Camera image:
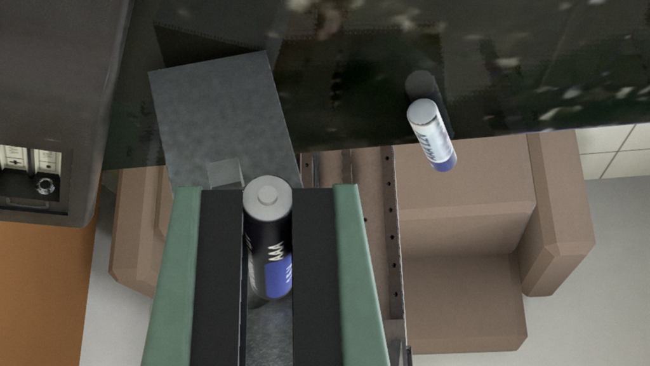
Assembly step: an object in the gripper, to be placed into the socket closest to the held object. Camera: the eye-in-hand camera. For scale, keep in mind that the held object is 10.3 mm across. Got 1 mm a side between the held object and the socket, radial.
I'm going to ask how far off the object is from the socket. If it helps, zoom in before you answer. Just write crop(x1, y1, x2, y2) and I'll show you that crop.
crop(200, 200, 340, 340)
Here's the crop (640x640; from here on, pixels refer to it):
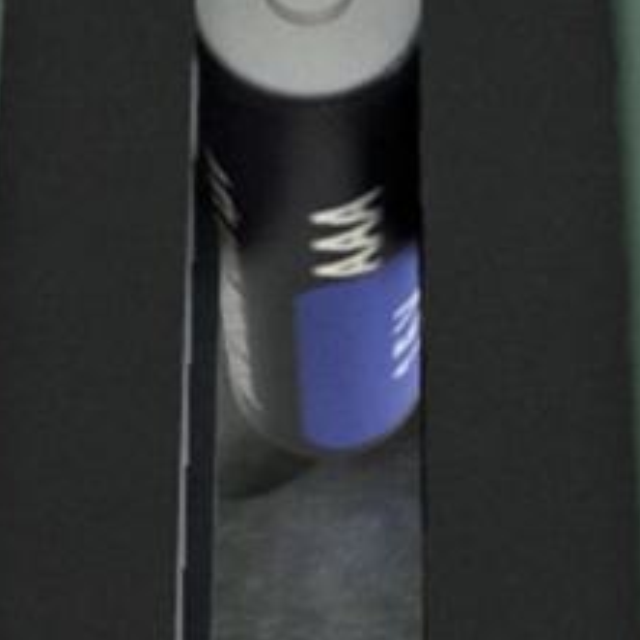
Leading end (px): [328, 371]
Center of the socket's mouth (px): [230, 385]
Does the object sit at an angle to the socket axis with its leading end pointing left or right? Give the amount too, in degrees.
Right, 1°
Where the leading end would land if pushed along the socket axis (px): [328, 384]
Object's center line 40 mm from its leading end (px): [311, 23]
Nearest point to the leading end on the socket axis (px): [228, 373]
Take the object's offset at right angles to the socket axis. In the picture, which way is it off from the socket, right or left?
right
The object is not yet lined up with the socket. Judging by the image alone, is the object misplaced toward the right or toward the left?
Toward the right
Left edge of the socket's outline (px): [115, 383]
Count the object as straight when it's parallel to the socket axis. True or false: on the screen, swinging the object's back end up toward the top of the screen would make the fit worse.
True
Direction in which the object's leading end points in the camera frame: [-0.06, 0.49, 0.87]
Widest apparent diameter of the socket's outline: 231 px
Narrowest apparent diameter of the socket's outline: 222 px
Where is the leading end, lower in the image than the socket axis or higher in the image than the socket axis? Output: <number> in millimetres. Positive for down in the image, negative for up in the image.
-0.2
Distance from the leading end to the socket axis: 5.3 mm
